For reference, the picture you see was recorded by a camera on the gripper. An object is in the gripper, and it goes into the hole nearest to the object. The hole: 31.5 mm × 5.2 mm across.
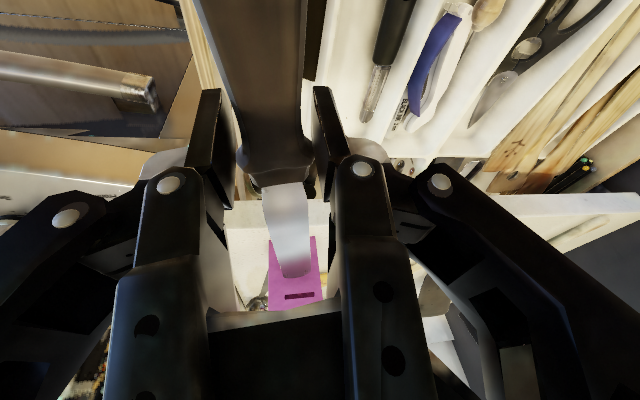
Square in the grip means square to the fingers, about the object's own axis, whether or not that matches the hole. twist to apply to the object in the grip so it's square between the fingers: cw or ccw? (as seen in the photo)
cw
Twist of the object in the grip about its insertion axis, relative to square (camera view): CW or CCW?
CCW
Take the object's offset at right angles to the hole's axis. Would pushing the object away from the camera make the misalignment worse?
Yes
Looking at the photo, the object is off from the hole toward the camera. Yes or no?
No
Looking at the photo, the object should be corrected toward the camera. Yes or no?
Yes
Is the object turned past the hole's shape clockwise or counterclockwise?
counterclockwise
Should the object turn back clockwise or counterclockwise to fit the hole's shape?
clockwise
